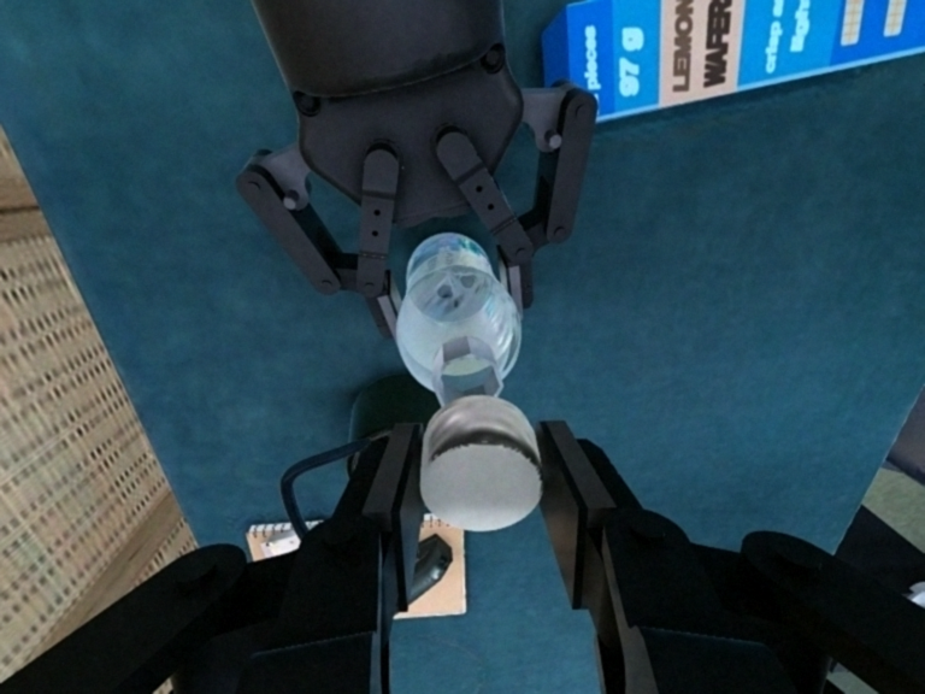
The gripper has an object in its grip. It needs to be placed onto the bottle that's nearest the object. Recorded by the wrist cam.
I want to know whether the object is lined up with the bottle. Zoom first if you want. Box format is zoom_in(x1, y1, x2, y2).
zoom_in(330, 260, 590, 520)
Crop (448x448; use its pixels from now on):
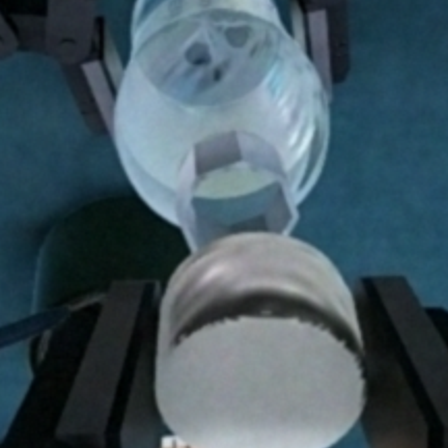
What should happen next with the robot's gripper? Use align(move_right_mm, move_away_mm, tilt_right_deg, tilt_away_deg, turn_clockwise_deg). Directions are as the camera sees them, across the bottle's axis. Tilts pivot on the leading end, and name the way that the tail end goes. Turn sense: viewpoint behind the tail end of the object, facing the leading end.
align(-0.3, 1.6, 4, -1, 0)
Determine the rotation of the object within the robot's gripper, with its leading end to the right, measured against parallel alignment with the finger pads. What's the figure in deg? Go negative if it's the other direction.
0
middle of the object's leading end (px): (255, 307)
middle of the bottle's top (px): (238, 216)
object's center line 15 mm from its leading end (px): (260, 375)
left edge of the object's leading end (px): (165, 319)
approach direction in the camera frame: [-0.07, -0.43, 0.90]
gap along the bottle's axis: 31.5 mm
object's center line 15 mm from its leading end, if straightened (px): (266, 373)
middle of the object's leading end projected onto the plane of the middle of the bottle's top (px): (238, 210)
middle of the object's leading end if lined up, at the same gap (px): (254, 315)
